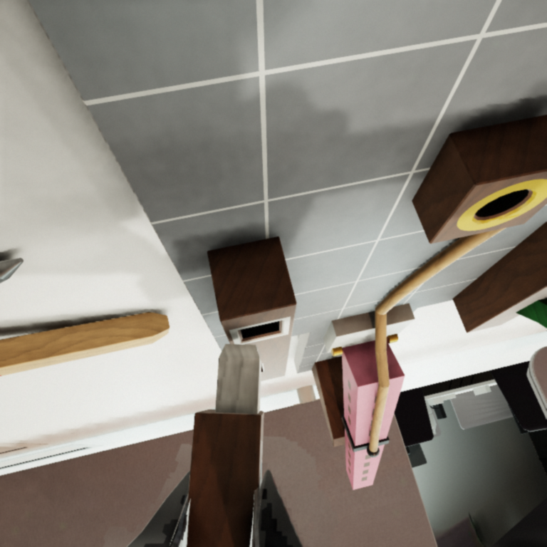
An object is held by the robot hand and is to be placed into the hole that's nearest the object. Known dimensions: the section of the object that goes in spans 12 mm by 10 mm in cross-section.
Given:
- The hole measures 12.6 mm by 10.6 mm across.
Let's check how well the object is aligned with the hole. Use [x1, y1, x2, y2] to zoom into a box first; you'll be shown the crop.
[120, 260, 390, 530]
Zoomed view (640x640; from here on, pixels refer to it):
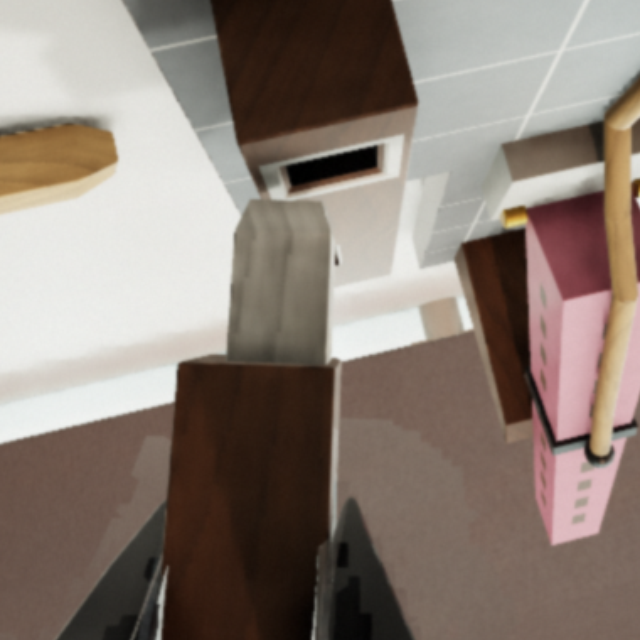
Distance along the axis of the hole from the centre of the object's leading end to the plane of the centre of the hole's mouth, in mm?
3 mm
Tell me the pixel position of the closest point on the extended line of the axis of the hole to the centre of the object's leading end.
(340, 199)
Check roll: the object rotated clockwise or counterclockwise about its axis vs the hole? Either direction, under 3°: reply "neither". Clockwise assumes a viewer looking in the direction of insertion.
neither
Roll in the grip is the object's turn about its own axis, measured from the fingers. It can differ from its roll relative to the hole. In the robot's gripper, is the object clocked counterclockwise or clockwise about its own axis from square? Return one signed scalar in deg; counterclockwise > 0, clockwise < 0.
0
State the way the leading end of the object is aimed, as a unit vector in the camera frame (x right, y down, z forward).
[0.03, -0.96, 0.28]
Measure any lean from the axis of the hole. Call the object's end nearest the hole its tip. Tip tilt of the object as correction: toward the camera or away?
As correction, the tip should be tilted 7° away from the camera.
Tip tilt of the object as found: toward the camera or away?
As found, the tip is tilted 7° toward the camera.
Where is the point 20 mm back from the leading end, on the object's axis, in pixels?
(279, 401)
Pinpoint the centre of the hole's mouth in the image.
(334, 171)
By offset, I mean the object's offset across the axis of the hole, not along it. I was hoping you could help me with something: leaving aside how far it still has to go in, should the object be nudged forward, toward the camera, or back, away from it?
back
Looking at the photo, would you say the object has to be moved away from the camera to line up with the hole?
Yes
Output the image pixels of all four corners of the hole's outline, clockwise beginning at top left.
(280, 167), (384, 144), (382, 175), (289, 196)
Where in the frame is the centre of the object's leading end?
(289, 205)
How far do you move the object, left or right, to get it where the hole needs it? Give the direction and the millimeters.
6 mm right
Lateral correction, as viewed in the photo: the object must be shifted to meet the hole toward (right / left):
Right
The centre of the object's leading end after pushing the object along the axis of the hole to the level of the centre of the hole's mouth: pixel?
(283, 176)
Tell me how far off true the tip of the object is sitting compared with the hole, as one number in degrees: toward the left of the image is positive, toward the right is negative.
-15°
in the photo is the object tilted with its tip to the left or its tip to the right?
right
